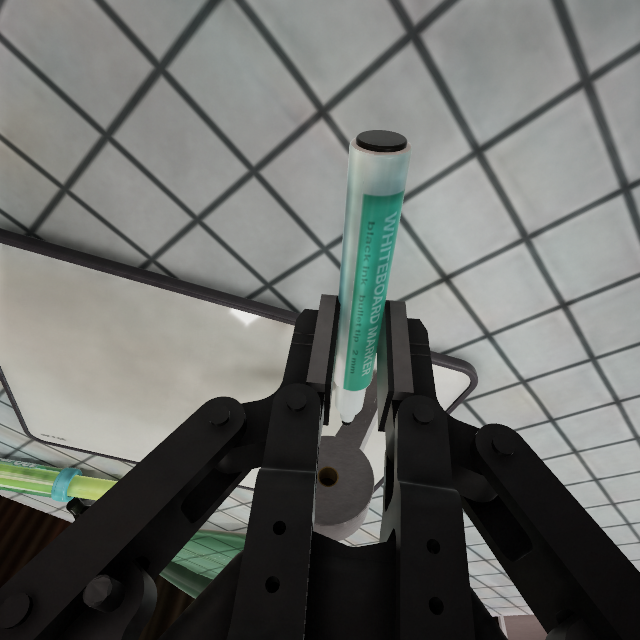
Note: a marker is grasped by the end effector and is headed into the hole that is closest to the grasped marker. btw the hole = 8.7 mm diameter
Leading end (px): (346, 425)
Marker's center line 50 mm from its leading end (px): (355, 349)
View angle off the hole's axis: 25°
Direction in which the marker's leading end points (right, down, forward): [-0.02, 0.73, 0.68]
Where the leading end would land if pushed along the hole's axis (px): (342, 449)
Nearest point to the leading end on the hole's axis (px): (330, 452)
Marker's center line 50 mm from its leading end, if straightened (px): (356, 349)
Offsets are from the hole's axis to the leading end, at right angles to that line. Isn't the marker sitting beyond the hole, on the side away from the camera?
Yes
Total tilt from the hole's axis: 0°
